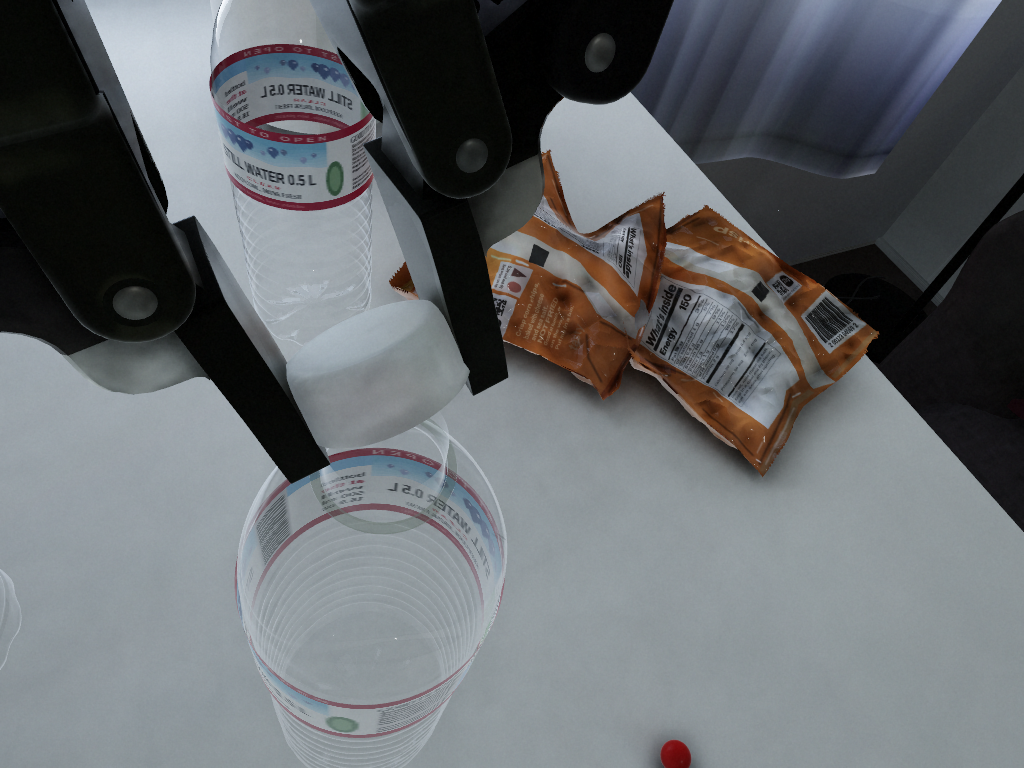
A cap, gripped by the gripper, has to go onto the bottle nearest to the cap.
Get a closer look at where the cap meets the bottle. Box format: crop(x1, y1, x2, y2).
crop(200, 290, 510, 600)
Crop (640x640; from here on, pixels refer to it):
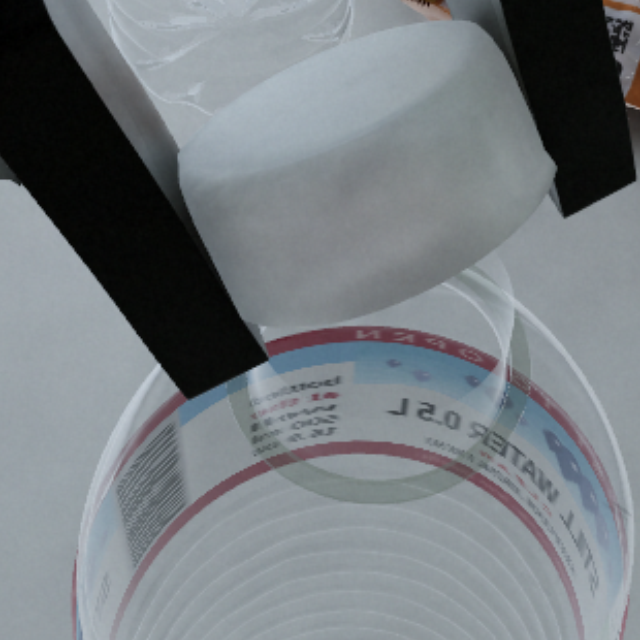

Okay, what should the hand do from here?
Swing the cap's tail end 27.2 degrees to the right and 29.3 degrees nearer to the camera, pivoting on its bottom. Then slide it straight on.
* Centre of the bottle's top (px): (385, 302)
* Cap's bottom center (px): (393, 223)
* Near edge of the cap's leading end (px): (340, 325)
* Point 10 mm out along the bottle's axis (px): (390, 238)
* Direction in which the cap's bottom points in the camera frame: [0.33, 0.84, 0.44]
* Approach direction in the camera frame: [-0.18, 0.58, 0.79]
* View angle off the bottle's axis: 31.4 degrees
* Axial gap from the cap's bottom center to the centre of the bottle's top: 12.1 mm
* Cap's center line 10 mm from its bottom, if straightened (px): (399, 146)
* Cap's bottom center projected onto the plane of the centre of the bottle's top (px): (387, 302)
